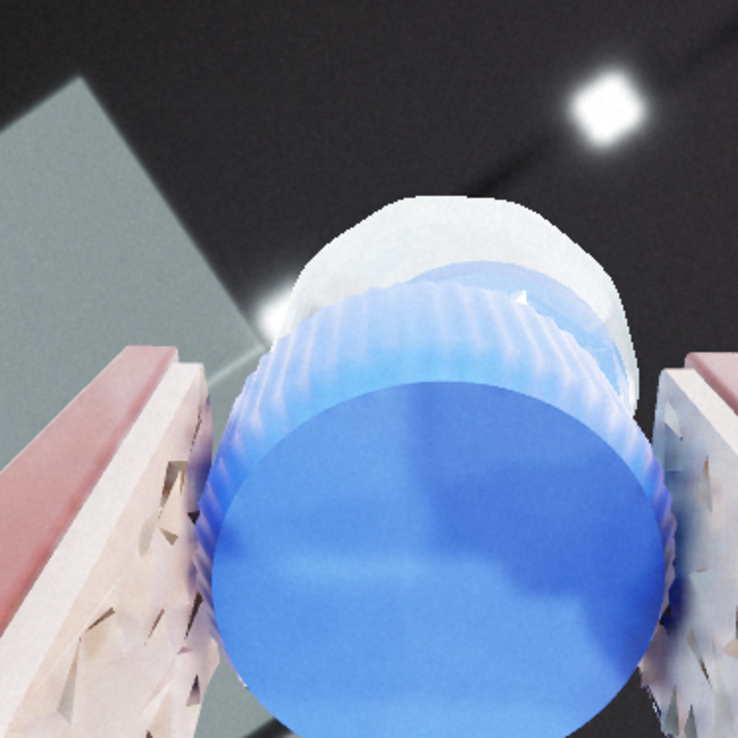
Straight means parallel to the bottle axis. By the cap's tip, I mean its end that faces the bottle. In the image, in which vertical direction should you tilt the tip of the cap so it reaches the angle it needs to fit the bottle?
Down
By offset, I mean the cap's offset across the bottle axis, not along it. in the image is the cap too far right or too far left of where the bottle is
too far left
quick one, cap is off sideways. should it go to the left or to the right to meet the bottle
to the right
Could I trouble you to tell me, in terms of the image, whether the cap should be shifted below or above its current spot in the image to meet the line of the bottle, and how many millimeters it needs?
Above, 2.3 mm
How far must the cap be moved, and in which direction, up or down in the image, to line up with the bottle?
2.3 mm up
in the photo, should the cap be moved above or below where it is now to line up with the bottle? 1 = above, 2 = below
1
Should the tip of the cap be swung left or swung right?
It should be swung right.
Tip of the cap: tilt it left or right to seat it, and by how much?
Right by 2°
